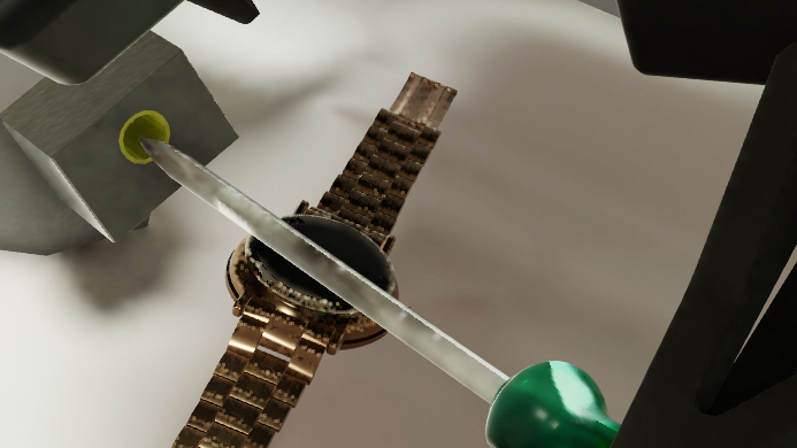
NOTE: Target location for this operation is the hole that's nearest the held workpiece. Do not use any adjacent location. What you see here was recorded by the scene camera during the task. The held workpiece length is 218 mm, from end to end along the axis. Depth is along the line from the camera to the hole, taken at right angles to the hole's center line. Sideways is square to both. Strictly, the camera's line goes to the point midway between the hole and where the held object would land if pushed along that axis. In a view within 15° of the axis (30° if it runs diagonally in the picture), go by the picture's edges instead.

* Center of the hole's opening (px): (144, 137)
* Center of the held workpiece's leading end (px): (139, 138)
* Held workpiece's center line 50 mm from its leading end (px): (277, 234)
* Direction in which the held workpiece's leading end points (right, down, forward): [-0.60, -0.38, 0.70]
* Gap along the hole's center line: 2 mm
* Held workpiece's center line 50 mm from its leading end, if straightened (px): (258, 223)
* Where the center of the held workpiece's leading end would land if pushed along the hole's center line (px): (135, 135)
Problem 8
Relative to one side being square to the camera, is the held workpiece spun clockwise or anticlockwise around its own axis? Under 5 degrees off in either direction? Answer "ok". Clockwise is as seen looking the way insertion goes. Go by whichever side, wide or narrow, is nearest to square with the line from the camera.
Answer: Clockwise
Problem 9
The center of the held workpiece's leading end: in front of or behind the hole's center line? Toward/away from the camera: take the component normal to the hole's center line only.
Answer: In front
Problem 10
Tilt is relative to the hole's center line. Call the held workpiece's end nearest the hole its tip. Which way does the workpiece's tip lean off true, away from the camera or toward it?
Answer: Toward
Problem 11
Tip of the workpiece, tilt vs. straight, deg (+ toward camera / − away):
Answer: 6°
